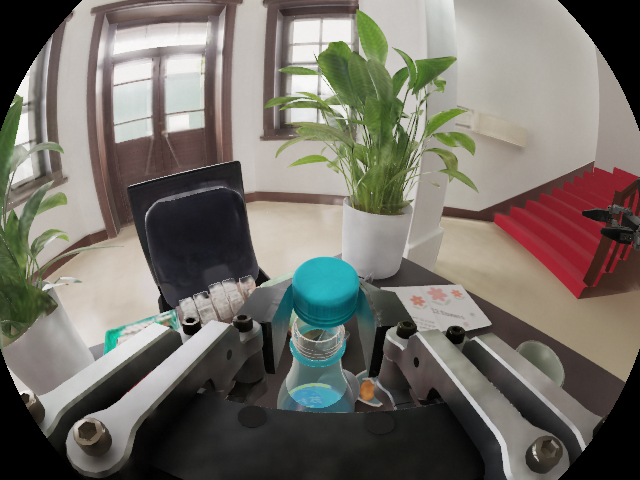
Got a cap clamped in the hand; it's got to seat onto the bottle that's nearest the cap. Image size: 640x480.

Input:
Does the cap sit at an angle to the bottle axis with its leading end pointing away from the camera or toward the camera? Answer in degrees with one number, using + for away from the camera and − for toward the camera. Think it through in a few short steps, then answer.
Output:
If it were straight, the cap would be seen about 48° from end-on
It's seen about 37° from end-on
Its top leans 48 - 37 = 11° toward the camera, so its leading end points away from the camera
So: 11

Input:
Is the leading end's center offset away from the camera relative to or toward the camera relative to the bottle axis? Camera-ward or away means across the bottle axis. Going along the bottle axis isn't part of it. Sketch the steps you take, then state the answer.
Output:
Leading end at (325, 300), bottle at (318, 324)
Gap along the axis ≈ 7.9 mm
Pushed straight on, it lands at (324, 312)
Its miss has a component of 12.6 px away from the camera
Scale that way ≈ 1.43 px/mm
Offset = 12.6 / 1.43 = 8.8 mm
So: away
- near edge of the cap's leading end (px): (324, 328)
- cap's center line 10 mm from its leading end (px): (325, 287)
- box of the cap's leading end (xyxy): [292, 277, 357, 328]
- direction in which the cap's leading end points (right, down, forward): [-0.01, 0.79, 0.61]
